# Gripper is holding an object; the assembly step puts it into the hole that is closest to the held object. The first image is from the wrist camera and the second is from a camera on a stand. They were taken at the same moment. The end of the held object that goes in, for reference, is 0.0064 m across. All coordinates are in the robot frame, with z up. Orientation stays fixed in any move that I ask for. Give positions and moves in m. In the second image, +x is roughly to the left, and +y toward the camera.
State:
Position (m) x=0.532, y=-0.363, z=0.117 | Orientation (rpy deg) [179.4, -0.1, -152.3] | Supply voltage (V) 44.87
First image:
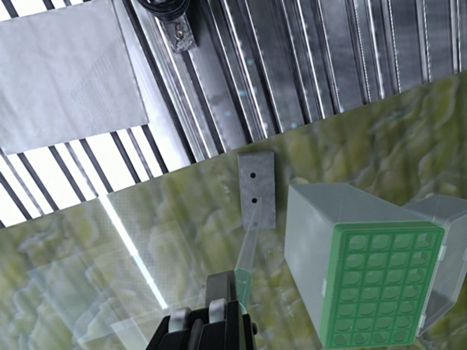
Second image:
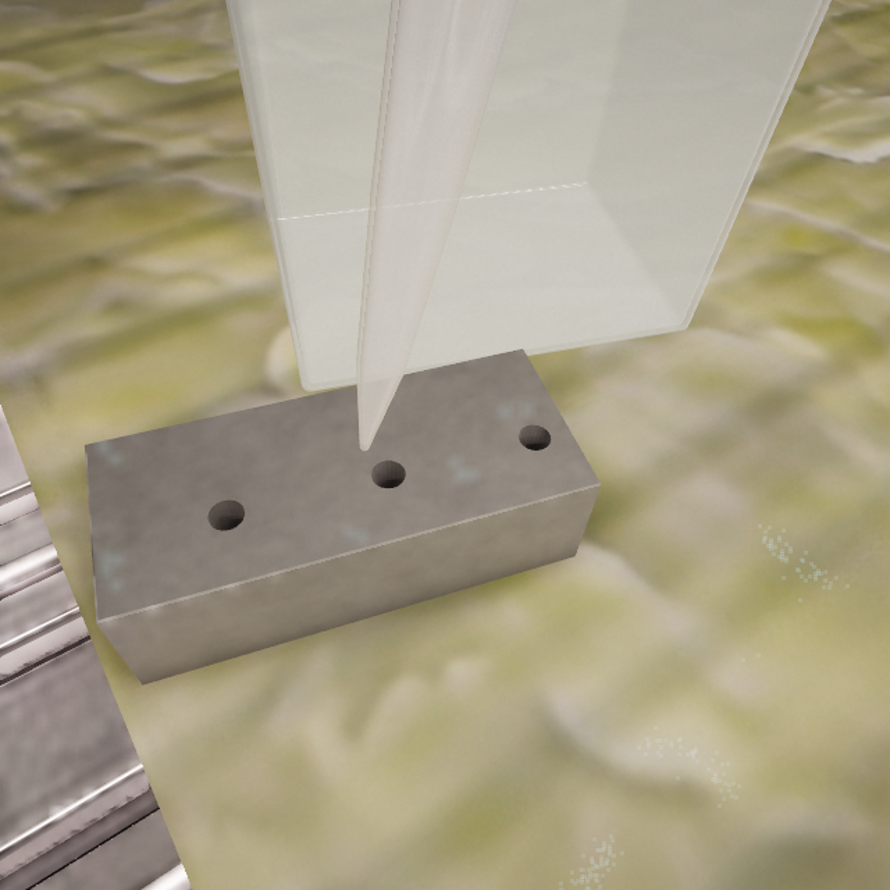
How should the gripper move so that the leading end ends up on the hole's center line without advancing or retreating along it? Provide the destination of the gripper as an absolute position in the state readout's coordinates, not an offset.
x=0.527, y=-0.356, z=0.117
